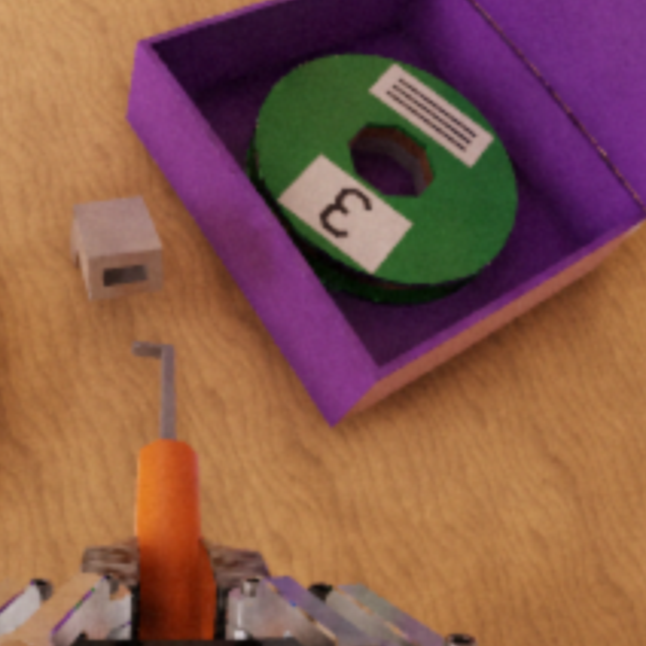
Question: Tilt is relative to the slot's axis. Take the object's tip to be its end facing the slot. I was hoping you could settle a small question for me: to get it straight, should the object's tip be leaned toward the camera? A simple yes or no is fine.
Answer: Yes

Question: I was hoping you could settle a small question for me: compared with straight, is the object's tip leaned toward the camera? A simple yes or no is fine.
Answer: No

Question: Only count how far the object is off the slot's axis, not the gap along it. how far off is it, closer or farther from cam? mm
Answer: farther, 5.4 mm

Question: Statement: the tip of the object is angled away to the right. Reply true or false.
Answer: true

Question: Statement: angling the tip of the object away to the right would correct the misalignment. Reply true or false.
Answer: false

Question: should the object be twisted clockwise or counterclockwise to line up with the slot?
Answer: counterclockwise
